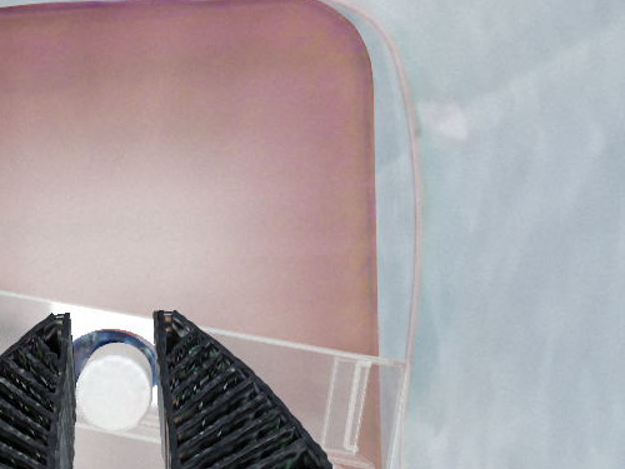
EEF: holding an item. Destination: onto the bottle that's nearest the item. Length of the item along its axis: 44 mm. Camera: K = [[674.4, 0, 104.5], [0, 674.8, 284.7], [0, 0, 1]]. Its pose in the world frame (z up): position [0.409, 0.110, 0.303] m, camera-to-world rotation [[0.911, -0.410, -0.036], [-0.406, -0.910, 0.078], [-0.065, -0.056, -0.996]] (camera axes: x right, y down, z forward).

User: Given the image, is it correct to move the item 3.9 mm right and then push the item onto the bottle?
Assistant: Not yet. That move goes the wrong way. Shift the item 3.9 mm left. Then slide it straight on.

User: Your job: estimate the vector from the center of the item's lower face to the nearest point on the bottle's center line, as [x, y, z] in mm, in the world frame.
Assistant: [-3.5, 1.6, 0.0]

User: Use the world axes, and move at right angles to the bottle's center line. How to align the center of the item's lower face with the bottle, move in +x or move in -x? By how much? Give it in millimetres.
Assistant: -x, 3.5 mm
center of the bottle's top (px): (103, 375)
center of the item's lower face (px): (118, 376)
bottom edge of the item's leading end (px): (118, 410)
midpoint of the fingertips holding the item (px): (113, 350)
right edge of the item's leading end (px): (152, 376)
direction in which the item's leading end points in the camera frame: [0.04, 0.06, 1.00]

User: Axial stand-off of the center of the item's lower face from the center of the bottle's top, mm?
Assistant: Can't tell exactly from nearly end-on: probably 0 to 5 mm. A side view would settle it.
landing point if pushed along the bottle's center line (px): (118, 376)
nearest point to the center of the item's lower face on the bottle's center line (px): (102, 376)
